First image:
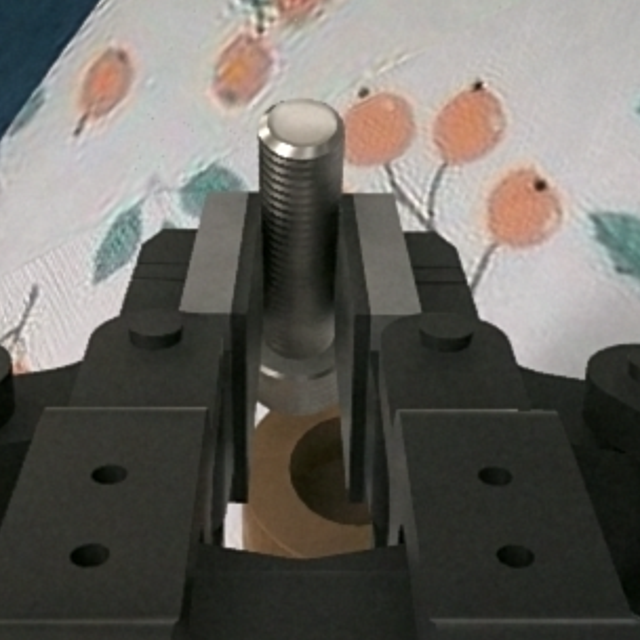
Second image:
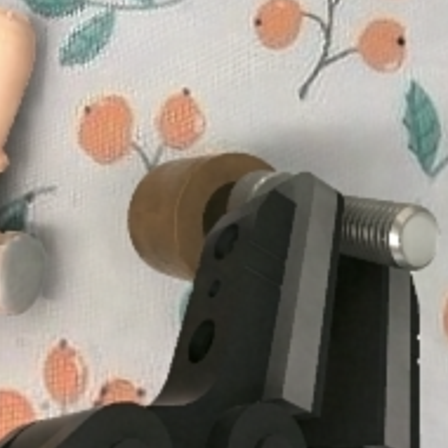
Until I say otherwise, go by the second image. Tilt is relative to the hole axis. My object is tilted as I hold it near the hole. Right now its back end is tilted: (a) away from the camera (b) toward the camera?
b

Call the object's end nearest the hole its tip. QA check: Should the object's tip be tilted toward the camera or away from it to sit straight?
The tip should be tilted 3° toward the camera.

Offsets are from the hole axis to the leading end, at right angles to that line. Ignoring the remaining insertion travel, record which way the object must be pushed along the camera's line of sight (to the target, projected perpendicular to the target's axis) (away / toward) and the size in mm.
Away, 9 mm

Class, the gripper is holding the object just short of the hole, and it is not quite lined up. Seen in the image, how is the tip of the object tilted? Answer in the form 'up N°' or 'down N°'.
up 4°

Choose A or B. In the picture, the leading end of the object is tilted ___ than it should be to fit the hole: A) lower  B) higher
B

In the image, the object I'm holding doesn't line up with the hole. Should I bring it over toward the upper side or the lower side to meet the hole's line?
lower

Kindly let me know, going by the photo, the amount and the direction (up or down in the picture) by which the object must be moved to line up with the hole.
Down, 4 mm
